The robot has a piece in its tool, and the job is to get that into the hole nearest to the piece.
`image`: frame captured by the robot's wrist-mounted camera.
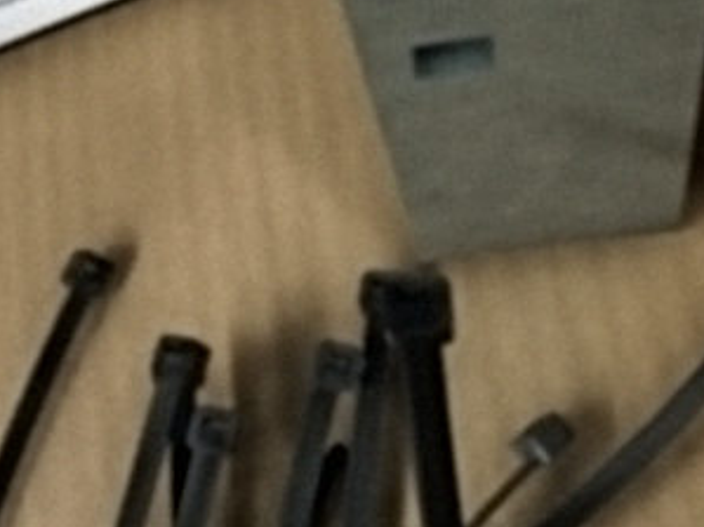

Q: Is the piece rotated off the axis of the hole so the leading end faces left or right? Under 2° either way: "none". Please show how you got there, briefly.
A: Leading end at (412, 281)
20 mm back along its center line: (457, 444)
If it were straight, that would be at (430, 451)
The difference has a component of 27.3 px right
At about 9.62 px/mm, that's 27.3 / 9.62 = 2.8 mm
Its rear end leans asin(2.8 / 20) = 8° that way, so its leading end points left
=> left
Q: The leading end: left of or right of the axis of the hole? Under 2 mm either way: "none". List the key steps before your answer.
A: Leading end at (412, 281), hole at (453, 58)
Gap along the axis ≈ 29.6 mm
Pushed straight in, it lands at (390, 65)
Its miss has a component of 63.1 px left
Scale that way ≈ 8.6 px/mm
Offset = 63.1 / 8.6 = 7.3 mm
=> left
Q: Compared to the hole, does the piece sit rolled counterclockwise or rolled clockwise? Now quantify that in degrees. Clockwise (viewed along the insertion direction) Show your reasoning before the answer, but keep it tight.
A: Across its leading end, its midline runs from (380, 289) to (444, 272)
Matched to the hole, that would run from (380, 290) to (444, 272)
So it's rolled about 2° clockwise
=> 2° clockwise
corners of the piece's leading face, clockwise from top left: (377, 279), (442, 262), (446, 282), (383, 299)
